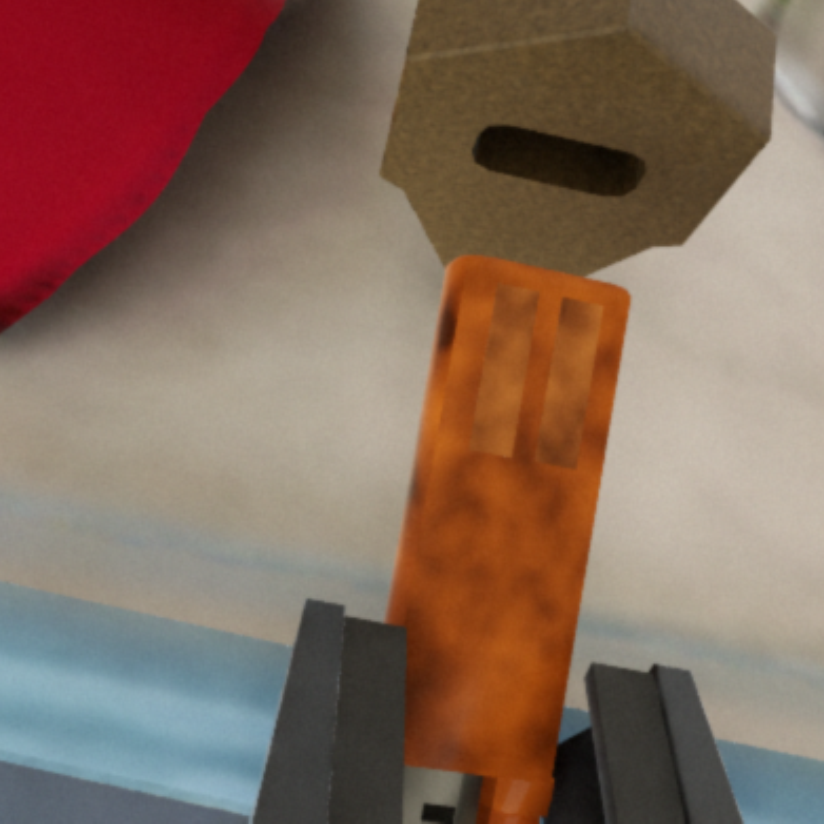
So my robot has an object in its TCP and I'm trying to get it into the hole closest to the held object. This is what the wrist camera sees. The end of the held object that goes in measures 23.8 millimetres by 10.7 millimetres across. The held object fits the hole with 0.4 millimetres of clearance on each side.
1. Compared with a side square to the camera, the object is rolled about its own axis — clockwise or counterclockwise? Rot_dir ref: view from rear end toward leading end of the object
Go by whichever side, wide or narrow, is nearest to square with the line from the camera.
clockwise
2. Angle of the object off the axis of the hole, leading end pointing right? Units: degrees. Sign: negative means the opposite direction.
1
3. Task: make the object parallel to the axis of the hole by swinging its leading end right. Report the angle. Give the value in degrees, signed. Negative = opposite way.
-1
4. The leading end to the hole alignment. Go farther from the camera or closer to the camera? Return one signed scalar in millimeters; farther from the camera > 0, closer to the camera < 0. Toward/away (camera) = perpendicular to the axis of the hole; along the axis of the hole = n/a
9
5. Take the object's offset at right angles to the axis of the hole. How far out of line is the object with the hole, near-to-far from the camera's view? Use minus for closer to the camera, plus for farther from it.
-9 mm
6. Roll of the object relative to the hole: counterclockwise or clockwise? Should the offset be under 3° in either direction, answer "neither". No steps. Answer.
clockwise
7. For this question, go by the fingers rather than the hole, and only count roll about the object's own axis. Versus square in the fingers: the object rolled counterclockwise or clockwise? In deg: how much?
clockwise, 6°
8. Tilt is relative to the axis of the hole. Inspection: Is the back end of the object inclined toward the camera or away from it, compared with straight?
The back end is inclined 18° away from the camera.
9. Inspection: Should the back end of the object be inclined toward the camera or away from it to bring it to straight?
The back end should be inclined 18° toward the camera.
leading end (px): (539, 275)
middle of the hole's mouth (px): (557, 162)
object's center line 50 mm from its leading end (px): (473, 663)
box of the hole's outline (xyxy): [471, 125, 645, 196]
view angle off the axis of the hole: 55°
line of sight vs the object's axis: 78°
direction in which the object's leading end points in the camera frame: [0.18, -0.98, 0.06]
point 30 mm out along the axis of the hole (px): (530, 348)
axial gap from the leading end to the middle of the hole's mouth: 24 mm
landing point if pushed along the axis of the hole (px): (561, 123)
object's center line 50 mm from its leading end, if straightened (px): (482, 666)
